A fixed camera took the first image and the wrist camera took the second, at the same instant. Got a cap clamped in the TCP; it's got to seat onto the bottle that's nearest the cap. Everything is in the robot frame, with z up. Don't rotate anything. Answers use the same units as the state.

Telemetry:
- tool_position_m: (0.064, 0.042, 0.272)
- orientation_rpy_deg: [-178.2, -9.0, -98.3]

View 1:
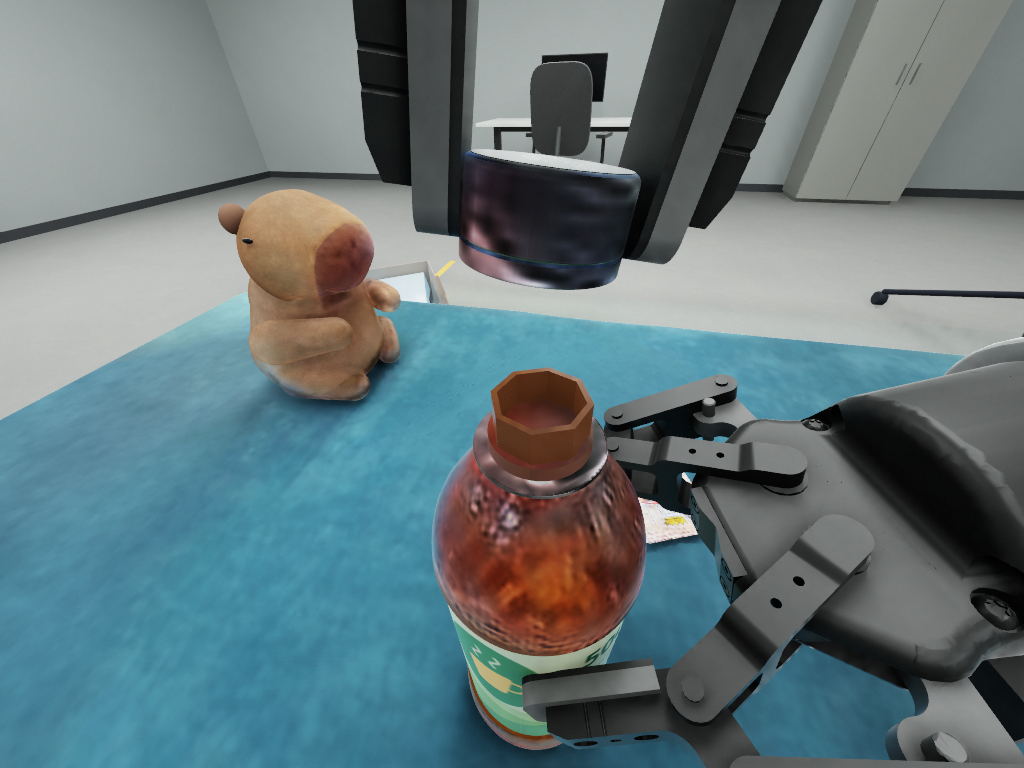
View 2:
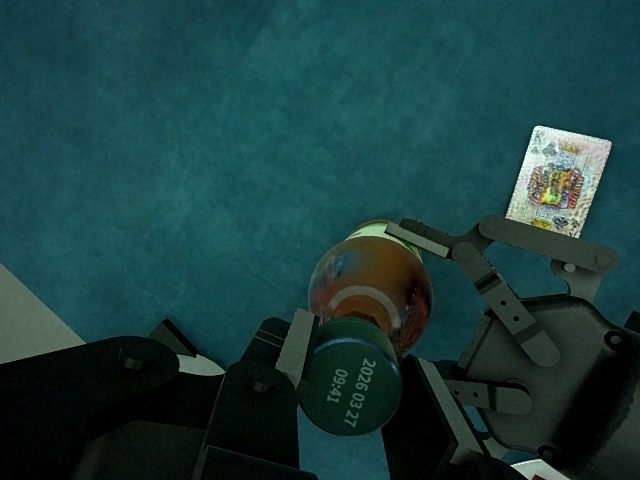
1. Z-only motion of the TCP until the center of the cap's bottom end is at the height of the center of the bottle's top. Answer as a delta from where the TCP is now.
(0.000, 0.000, -0.030)

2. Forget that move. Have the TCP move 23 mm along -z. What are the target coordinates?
(0.064, 0.042, 0.249)

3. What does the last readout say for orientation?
[-178.2, -9.0, -98.3]
